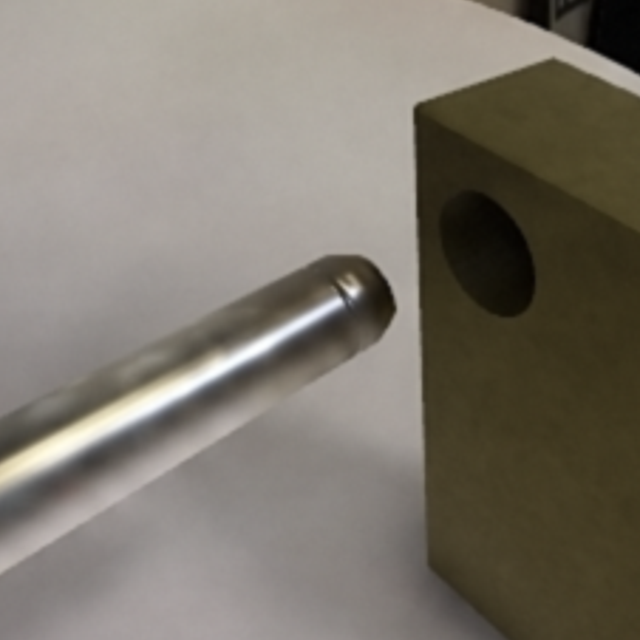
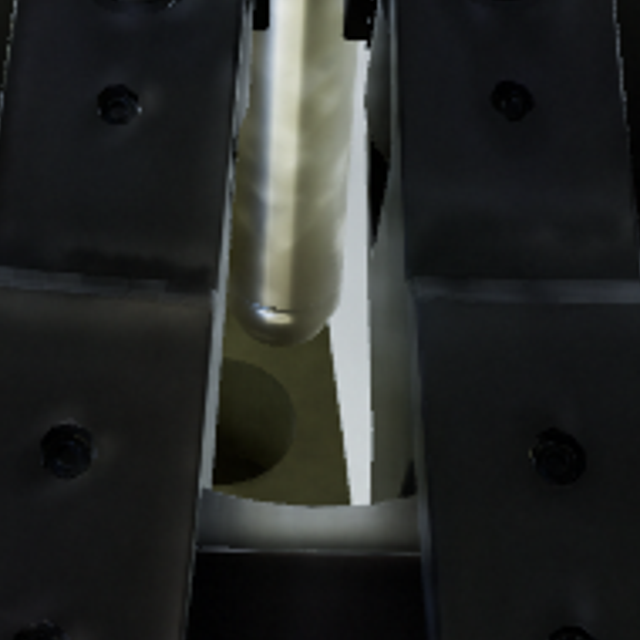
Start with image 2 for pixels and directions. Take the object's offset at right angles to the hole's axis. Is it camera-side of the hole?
No.
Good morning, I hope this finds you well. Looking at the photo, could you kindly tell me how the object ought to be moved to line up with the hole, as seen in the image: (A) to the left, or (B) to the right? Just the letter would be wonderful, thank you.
A
